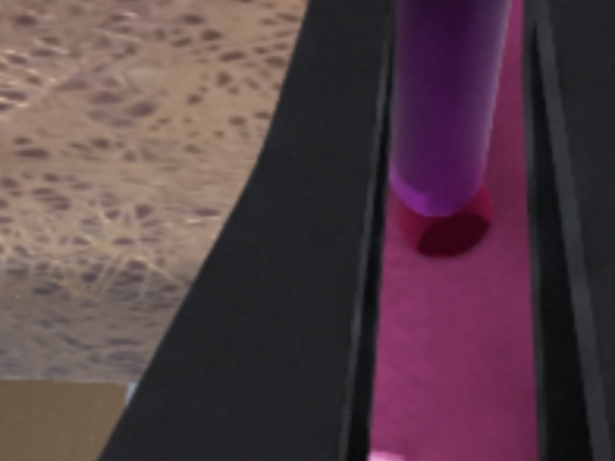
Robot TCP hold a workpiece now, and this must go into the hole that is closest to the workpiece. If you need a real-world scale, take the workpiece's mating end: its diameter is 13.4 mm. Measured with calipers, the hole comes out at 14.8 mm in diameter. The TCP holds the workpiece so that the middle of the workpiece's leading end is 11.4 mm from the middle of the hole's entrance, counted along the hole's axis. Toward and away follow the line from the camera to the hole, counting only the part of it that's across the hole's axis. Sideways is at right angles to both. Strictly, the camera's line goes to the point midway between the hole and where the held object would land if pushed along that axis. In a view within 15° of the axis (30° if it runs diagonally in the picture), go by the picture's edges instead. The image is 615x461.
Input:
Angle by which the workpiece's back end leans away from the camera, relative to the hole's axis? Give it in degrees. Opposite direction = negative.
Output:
-4
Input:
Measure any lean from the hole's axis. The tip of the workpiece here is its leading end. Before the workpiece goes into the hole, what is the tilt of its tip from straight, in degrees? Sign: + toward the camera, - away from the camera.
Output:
-4°
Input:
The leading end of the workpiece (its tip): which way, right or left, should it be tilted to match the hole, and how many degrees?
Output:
Right, 9°
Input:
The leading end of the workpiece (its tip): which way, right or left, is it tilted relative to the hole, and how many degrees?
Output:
Left, 9°
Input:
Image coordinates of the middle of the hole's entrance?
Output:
[444, 210]
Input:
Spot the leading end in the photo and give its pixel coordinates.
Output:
[435, 180]
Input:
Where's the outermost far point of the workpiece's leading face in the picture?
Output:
[423, 143]
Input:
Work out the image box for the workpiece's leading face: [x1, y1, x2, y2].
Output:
[394, 142, 477, 219]
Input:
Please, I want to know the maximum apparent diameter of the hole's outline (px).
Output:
99
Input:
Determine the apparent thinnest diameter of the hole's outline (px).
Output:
90
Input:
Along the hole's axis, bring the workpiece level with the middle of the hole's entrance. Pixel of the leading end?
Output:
[446, 211]
